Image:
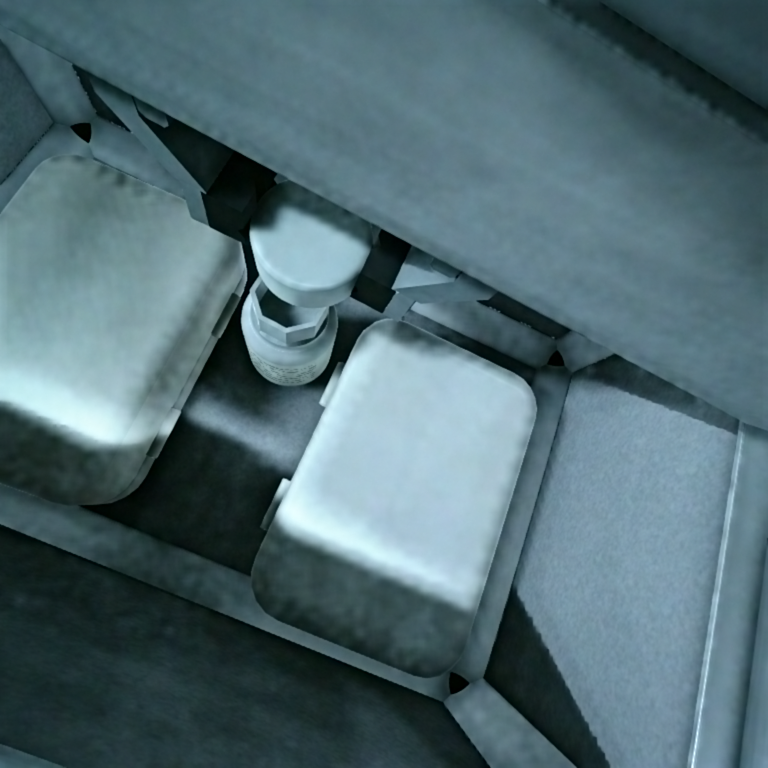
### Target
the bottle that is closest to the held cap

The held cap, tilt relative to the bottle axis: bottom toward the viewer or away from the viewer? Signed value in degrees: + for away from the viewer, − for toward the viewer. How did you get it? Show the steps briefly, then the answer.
Bottom at [311, 256]
10 mm back along its center line: [312, 239]
If it were straight, that would be at [313, 235]
The difference has a component of 3.5 px toward the viewer
At about 3.56 px/mm, that's 3.5 / 3.56 = 1.0 mm
Its tail end leans asin(1.0 / 10) = 6° that way, so its bottom points away from the viewer
Final answer: 6
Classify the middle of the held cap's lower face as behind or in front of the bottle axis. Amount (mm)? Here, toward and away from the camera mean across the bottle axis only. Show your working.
Bottom at [311, 256], bottle at [290, 295]
Gap along the axis ≈ 19.6 mm
Pushed straight on, it lands at [309, 288]
Its miss has a component of 8.6 px away from the viewer
Scale that way ≈ 2.95 px/mm
Offset = 8.6 / 2.95 = 2.9 mm
Final answer: 2.9 mm behind
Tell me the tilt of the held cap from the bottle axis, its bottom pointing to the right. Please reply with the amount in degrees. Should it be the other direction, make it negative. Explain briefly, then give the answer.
Bottom at [311, 256]
10 mm back along its center line: [312, 239]
If it were straight, that would be at [313, 235]
The difference has a component of 0.8 px to the left
At about 4.07 px/mm, that's 0.8 / 4.07 = 0.2 mm
Its tail end leans asin(0.2 / 10) = 1° that way, so its bottom points to the right
Final answer: 1
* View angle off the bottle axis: 25°
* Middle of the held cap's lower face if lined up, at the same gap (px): [289, 264]
